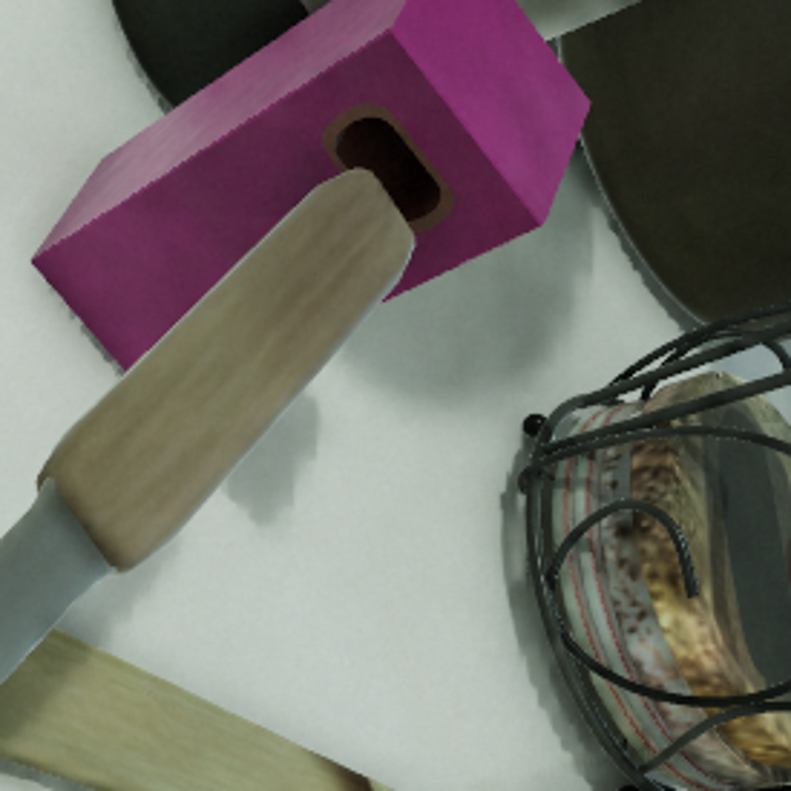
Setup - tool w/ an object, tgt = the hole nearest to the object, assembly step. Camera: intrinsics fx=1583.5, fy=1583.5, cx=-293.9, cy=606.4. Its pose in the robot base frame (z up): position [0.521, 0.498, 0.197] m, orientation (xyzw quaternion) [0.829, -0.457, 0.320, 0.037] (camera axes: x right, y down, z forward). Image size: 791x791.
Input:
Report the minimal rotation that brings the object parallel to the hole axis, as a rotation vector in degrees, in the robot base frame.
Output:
[0, 3, 10]

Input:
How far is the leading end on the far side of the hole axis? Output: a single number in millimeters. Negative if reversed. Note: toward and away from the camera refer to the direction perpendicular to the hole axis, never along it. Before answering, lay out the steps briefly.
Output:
Leading end at [378, 210], hole at [387, 170]
Gap along the axis ≈ 15.6 mm
Pushed straight in, it lands at [403, 160]
Its miss has a component of 14.9 px to the near side
Scale that way ≈ 5.58 px/mm
Offset = 14.9 / 5.58 = 2.7 mm
So: -2.7

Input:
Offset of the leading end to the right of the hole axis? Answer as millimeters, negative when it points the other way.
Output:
1.6

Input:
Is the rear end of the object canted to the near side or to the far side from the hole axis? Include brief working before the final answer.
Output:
Leading end at [378, 210]
50 mm back along its center line: [239, 356]
If it were straight, that would be at [284, 397]
The difference has a component of 17.4 px to the near side
At about 5.63 px/mm, that's 17.4 / 5.63 = 3.1 mm
Its rear end leans asin(3.1 / 50) = 4° that way, so its leading end points to the far side
So: near side

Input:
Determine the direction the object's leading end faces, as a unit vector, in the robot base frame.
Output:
[0.94, -0.34, 0.05]

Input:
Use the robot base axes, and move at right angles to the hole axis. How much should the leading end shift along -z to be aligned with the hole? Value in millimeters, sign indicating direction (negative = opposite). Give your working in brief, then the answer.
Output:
Move right ≈ -1.6 mm, along [-0.14, -0.80, 0.59]
Move to the far side ≈ 2.7 mm, along [-0.10, -0.58, -0.81]
z: -1.6 × 0.59 + 2.7 × -0.81 = -3.1 mm
So: 3.1

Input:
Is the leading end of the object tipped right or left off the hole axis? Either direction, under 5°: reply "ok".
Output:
right

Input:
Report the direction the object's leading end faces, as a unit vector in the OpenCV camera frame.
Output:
[0.63, -0.55, 0.55]

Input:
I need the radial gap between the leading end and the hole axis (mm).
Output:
3.1
